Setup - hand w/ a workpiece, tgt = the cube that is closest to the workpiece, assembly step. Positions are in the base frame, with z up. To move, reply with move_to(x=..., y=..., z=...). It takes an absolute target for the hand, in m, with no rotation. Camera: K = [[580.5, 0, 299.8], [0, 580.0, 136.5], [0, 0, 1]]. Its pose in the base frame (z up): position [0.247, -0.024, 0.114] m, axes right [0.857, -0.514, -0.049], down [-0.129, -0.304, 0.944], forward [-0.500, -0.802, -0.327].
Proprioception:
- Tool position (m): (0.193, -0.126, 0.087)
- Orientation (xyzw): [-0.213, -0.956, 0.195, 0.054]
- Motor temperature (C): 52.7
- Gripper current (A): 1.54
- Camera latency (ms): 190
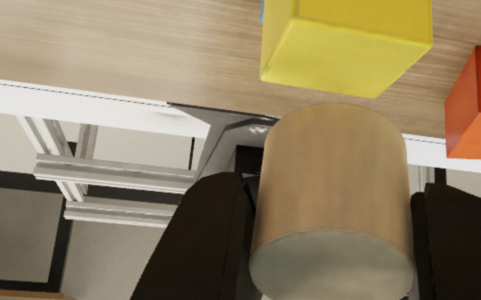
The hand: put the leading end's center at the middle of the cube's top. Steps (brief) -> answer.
Now at (0.193, -0.126, 0.087)
Move by (0.004, 0.006, -0.017)
x: 0.193 + 0.004 = 0.197
y: -0.126 + 0.006 = -0.120
z: 0.087 - 0.017 = 0.070
So: move_to(x=0.197, y=-0.120, z=0.070)
